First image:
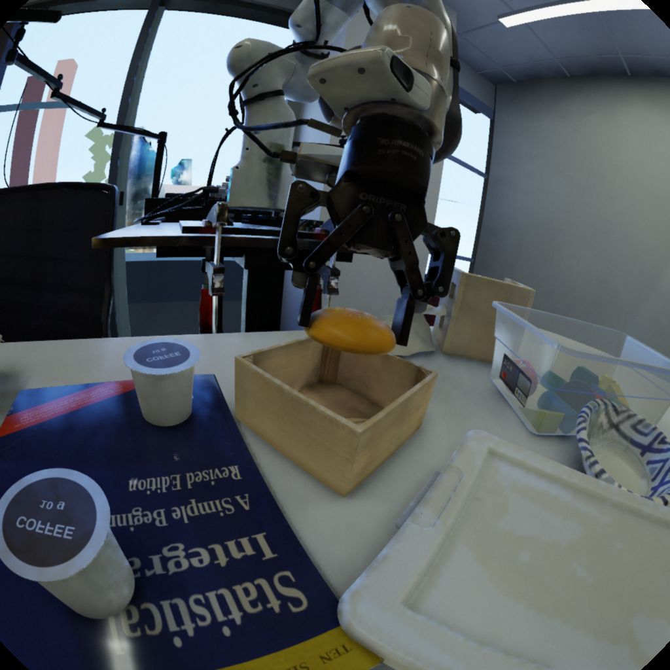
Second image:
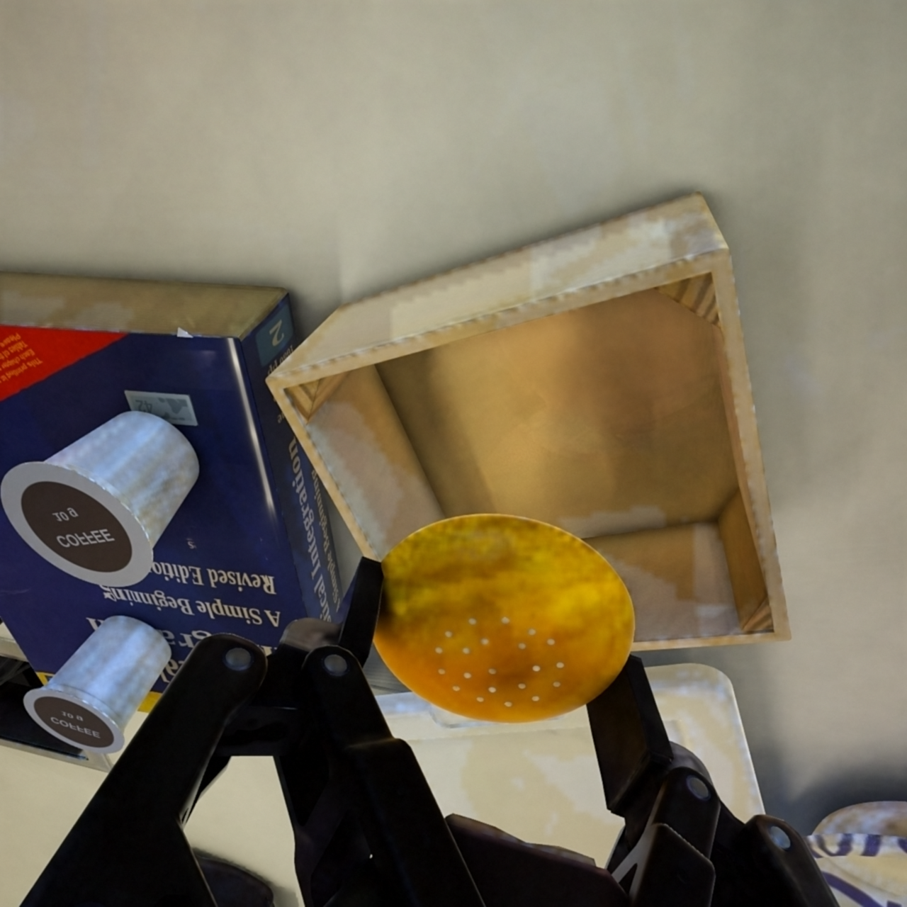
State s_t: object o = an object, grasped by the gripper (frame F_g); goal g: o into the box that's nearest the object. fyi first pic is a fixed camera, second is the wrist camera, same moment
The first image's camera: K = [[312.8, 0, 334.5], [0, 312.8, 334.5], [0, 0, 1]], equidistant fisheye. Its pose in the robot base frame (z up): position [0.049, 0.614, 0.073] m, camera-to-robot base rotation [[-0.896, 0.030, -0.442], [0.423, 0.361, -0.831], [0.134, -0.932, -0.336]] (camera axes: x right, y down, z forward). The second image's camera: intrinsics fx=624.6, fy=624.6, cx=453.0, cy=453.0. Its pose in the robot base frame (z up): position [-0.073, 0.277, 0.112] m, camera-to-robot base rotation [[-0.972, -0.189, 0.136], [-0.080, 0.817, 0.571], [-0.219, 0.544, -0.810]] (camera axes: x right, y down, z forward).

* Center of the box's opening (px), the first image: (342, 366)
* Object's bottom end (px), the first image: (348, 338)
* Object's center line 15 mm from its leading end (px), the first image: (352, 320)
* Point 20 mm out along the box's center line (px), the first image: (345, 345)
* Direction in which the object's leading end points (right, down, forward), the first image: [-0.20, 0.94, 0.28]
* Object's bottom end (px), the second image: (498, 610)
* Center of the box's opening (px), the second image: (535, 513)
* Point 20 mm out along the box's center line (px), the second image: (528, 556)
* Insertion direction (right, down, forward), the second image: [0.22, -0.54, 0.81]
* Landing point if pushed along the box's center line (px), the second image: (513, 539)
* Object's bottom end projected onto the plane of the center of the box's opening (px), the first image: (343, 373)

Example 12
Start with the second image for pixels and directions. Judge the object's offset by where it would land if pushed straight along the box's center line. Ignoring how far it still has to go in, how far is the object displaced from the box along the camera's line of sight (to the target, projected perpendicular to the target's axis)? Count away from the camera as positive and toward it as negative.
+12 mm

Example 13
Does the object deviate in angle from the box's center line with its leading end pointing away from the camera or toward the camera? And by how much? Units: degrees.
1° away

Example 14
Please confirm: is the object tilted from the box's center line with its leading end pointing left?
Yes

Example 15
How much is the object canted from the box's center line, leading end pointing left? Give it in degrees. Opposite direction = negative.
5

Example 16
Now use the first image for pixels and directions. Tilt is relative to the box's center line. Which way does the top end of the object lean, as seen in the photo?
Right
